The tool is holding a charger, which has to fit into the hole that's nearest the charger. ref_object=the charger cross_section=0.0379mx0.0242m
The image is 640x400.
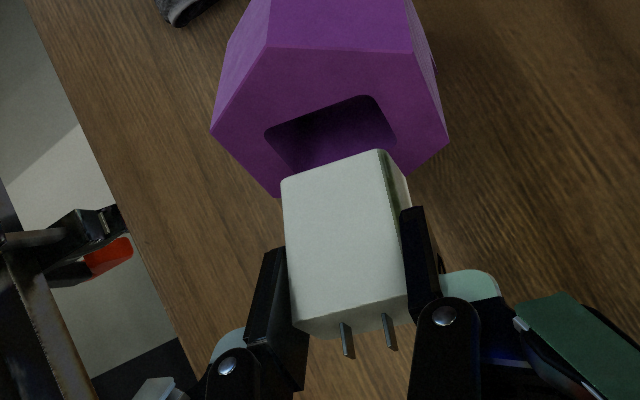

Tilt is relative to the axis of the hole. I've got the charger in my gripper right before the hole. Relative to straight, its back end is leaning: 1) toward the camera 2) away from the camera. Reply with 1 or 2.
2
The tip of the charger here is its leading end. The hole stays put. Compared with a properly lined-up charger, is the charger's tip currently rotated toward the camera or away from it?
The tip is rotated 3° toward the camera.
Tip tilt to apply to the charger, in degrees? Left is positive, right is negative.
-6°
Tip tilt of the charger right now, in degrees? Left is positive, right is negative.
+6°
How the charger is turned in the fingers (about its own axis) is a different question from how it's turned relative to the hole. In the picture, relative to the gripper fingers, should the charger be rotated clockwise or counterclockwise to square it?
It should be rotated clockwise.
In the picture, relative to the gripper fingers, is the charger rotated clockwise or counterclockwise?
It's rotated counterclockwise.
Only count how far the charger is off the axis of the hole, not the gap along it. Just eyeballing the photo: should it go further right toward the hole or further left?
It should go further left.
